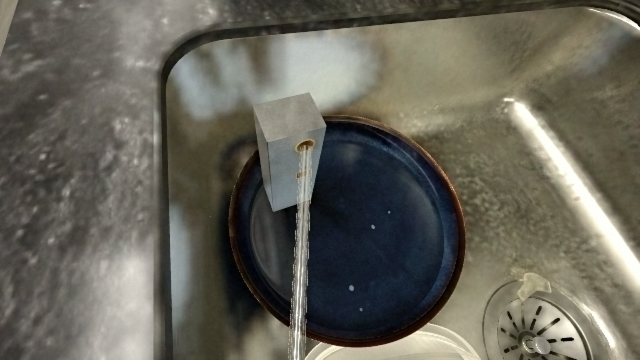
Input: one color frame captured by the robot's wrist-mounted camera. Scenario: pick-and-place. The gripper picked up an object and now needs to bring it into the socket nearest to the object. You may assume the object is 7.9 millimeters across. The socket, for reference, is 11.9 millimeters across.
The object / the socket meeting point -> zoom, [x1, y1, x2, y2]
[270, 90, 370, 190]
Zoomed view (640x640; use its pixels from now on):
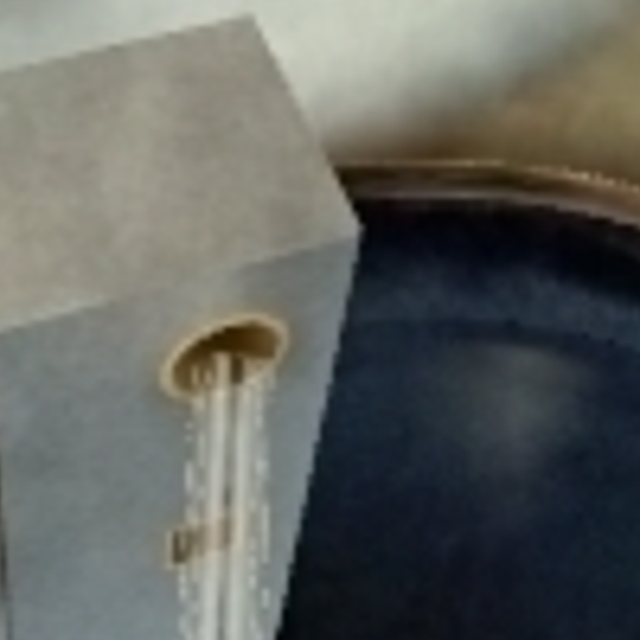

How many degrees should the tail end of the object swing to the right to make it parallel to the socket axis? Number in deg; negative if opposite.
22.9

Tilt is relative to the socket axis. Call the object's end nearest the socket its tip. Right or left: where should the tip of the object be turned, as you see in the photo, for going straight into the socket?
left

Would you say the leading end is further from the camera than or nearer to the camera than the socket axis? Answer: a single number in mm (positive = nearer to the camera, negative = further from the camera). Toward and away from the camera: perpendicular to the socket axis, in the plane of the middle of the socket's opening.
0.4
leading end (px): (233, 371)
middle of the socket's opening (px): (225, 359)
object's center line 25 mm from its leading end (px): (222, 592)
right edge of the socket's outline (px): (278, 334)
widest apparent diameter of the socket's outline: 116 px
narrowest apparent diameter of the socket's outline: 58 px
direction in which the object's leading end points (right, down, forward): [0.02, -0.90, 0.44]
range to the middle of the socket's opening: 18.8 cm
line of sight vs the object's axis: 57.5 degrees
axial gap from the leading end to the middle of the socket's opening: 1.9 mm
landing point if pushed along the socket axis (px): (226, 356)
